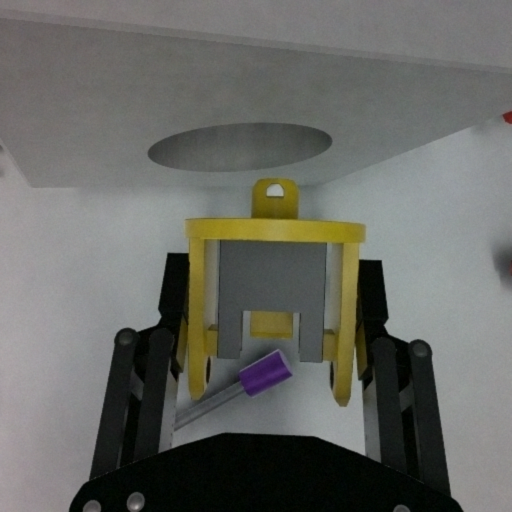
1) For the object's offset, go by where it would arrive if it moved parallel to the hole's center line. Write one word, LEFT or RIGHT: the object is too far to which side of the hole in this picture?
RIGHT
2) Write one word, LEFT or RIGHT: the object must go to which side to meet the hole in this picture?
LEFT
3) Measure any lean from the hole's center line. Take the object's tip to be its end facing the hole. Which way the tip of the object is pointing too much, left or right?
It points too much to the right.
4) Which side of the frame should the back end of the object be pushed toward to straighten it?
Right
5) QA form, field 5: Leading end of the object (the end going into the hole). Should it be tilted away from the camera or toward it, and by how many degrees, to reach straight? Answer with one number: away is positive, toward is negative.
3°
